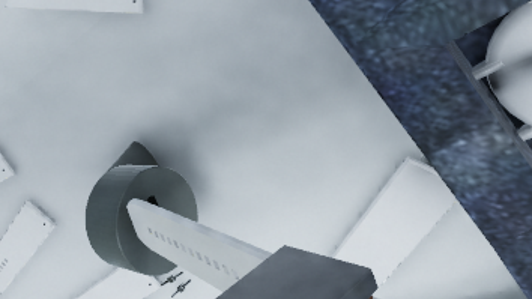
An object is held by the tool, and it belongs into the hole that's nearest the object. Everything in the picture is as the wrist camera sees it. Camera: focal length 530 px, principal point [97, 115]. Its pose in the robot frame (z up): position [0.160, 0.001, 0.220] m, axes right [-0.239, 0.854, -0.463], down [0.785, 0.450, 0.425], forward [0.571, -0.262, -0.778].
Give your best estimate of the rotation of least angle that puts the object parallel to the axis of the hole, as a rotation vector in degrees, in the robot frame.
[-10, -9, -1]
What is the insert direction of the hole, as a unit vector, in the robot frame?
[0.65, -0.68, -0.35]
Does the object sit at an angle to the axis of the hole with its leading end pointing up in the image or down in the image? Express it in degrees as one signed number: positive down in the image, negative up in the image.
-8.6
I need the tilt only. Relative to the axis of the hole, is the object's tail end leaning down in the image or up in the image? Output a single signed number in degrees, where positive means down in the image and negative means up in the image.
8.6
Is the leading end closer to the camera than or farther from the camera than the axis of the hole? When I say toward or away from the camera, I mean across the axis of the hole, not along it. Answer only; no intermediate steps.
closer
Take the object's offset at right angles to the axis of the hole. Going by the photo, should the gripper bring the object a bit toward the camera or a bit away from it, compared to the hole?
A bit away from the camera, 15 mm.
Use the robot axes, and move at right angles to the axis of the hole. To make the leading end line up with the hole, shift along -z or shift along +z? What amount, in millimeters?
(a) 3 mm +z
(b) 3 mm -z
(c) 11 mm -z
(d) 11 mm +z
c
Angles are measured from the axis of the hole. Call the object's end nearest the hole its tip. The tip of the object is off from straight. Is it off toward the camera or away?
away
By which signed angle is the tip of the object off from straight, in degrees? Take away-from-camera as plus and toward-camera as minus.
+10.9°
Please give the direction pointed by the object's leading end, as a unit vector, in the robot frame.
[0.58, -0.59, -0.56]
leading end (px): [133, 218]
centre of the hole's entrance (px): [159, 220]
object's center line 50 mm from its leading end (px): [206, 256]
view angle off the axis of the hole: 42.1 degrees
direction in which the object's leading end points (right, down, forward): [-0.38, -0.05, 0.92]
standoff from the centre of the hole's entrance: 1 mm
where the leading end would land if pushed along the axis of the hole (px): [132, 218]
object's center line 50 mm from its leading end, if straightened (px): [234, 235]
